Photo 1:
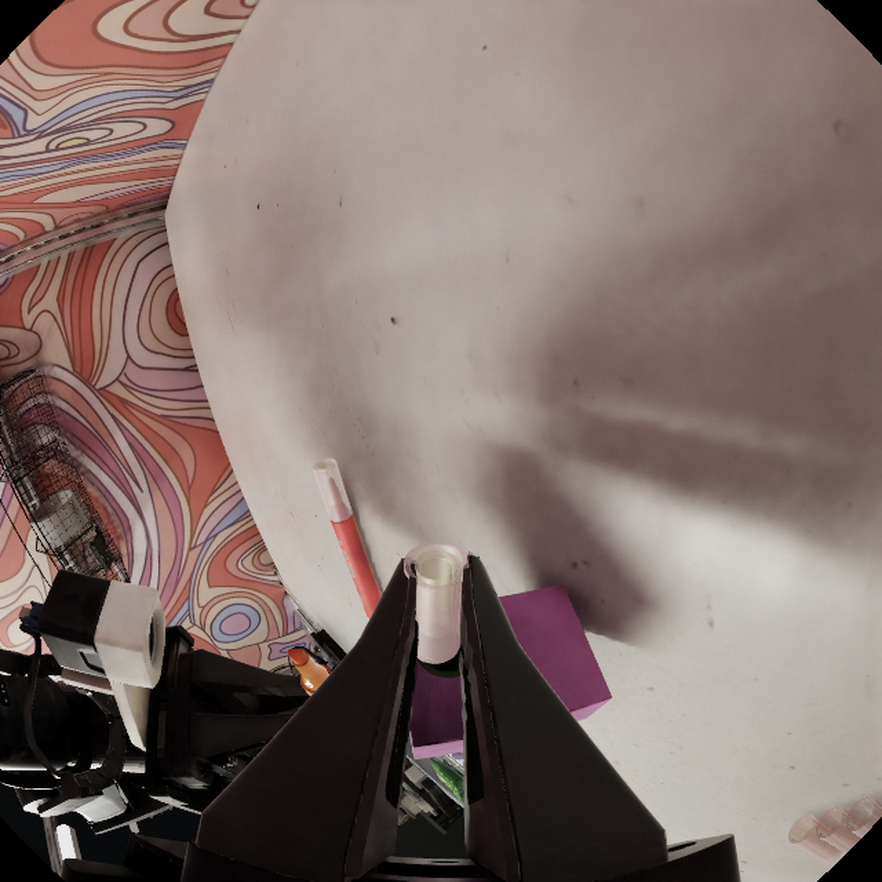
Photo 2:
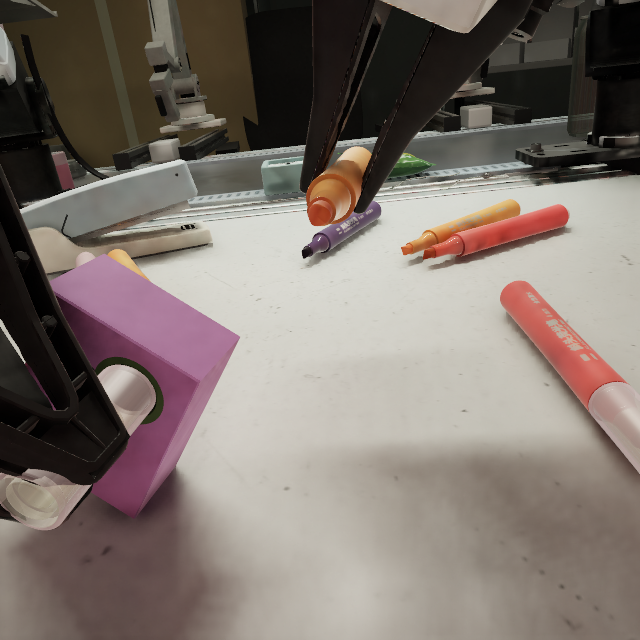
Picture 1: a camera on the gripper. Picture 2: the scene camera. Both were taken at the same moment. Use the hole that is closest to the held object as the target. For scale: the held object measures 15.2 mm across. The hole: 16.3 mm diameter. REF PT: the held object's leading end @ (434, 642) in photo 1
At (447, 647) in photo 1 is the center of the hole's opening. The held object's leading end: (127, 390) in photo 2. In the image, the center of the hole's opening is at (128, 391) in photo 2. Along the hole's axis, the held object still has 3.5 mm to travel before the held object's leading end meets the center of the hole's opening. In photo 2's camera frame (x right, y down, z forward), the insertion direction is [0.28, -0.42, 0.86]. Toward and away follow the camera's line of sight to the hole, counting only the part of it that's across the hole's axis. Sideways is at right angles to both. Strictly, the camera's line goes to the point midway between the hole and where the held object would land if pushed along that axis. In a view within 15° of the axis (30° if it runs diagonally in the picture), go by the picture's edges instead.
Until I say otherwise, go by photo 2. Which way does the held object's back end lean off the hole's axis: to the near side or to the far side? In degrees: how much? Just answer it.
Near side, 2°

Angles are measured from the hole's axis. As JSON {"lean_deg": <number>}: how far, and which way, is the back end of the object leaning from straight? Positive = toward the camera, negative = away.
{"lean_deg": 2}

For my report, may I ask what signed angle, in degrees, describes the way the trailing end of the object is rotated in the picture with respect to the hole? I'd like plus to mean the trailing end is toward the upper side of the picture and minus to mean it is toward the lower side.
-5°

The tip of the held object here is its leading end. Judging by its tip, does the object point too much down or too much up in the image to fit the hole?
up

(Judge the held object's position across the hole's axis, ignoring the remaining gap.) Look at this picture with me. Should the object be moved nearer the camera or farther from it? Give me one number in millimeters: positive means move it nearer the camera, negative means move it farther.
-4.2 mm
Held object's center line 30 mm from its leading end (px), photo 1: (436, 581)
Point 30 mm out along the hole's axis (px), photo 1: (454, 598)
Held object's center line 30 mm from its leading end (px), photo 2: (50, 477)
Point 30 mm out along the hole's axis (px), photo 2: (43, 469)
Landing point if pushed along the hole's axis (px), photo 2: (135, 382)
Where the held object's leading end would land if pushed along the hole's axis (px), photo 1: (434, 646)
